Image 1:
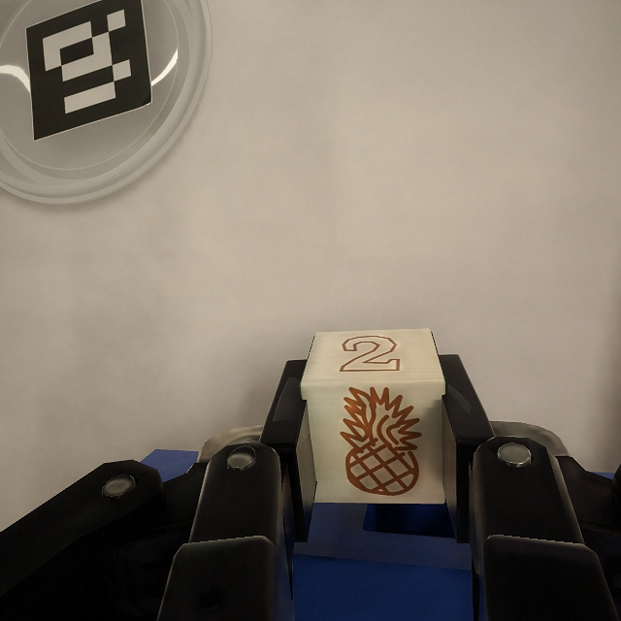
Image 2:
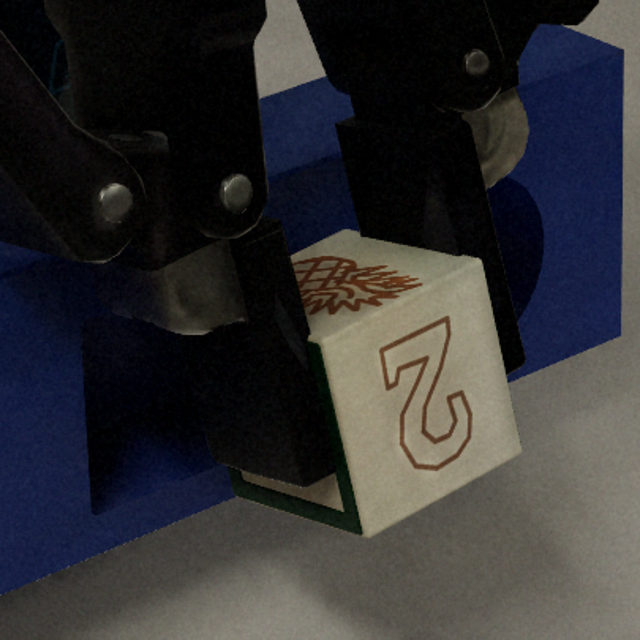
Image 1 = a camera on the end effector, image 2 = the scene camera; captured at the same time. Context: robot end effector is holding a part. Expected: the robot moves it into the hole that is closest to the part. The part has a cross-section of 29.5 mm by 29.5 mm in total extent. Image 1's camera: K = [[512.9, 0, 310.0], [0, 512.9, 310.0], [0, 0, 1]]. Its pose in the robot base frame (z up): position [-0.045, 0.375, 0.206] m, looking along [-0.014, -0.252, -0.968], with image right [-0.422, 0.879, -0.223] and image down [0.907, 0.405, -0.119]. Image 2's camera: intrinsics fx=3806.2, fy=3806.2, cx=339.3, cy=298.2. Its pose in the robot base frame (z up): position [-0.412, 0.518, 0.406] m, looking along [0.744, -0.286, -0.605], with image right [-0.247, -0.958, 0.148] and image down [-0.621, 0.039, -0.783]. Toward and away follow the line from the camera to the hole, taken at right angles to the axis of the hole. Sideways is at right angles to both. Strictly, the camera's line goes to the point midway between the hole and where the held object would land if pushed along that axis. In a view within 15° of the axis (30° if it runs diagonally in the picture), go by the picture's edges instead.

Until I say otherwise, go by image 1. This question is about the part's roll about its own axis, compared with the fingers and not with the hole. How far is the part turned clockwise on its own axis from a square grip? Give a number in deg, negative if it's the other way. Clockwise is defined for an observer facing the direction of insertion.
+1
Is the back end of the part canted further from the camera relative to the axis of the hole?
no
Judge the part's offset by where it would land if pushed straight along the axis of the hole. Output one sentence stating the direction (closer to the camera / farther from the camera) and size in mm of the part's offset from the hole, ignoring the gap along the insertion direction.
The part is 3 mm closer to the camera.
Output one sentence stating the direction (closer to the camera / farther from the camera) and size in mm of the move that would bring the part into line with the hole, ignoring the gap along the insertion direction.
Move it 3 mm farther from the camera.
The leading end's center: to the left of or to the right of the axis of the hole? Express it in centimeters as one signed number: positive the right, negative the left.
-1.3
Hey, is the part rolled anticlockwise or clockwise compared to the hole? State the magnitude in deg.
anticlockwise, 5°
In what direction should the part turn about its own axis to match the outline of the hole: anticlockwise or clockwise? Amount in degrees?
clockwise, 5°
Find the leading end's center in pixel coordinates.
(377, 463)
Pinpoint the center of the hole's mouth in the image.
(430, 501)
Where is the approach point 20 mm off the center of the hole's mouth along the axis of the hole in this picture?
(429, 424)
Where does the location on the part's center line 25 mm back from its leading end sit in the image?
(372, 370)
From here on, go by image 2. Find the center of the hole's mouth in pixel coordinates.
(172, 387)
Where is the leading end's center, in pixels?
(289, 361)
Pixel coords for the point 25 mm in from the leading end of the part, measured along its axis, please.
(404, 392)
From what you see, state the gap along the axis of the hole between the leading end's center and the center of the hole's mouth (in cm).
1.1 cm
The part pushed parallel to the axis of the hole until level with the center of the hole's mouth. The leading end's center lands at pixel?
(241, 336)
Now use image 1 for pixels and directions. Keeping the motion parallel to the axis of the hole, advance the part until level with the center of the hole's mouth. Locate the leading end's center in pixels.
(378, 505)
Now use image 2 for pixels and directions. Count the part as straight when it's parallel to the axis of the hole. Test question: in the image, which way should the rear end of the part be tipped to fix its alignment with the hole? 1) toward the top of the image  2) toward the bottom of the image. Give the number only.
2
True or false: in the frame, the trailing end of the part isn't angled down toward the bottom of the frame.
True
